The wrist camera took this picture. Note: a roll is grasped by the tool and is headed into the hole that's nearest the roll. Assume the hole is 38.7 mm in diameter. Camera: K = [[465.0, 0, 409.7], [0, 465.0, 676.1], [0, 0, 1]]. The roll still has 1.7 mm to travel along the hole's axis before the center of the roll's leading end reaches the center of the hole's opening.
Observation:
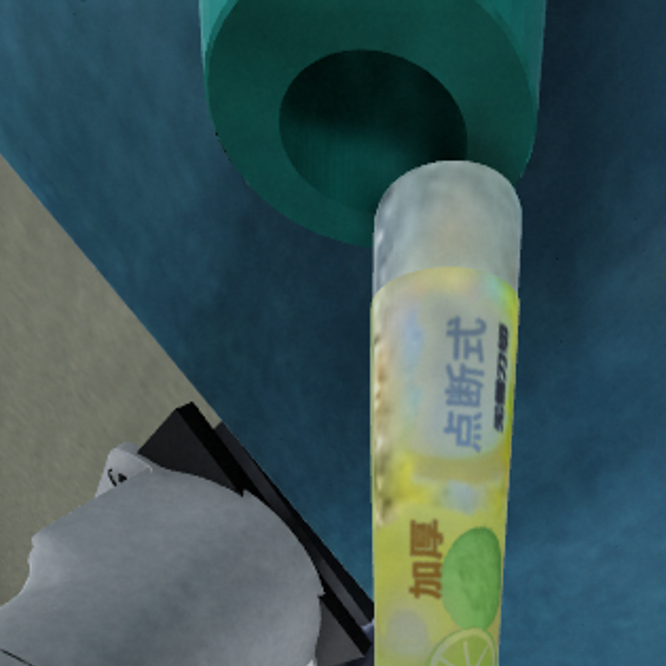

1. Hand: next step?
Shift the roll 1.7 cm left and 1.6 cm towards the camera. Then push it straight in.

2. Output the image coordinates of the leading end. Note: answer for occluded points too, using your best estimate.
[447, 215]

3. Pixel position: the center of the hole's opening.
[375, 148]

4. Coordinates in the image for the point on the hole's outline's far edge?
[379, 215]

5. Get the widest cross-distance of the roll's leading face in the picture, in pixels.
145

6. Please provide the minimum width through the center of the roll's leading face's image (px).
104

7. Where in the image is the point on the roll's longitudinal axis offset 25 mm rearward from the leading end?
[444, 333]

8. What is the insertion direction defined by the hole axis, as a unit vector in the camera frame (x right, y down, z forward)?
[0.03, -0.97, -0.24]

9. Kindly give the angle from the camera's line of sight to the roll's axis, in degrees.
59.5

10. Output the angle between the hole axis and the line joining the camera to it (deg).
55.6

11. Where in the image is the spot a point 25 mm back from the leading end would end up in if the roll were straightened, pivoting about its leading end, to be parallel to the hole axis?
[442, 333]

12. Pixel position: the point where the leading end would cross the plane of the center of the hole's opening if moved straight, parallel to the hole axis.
[447, 207]
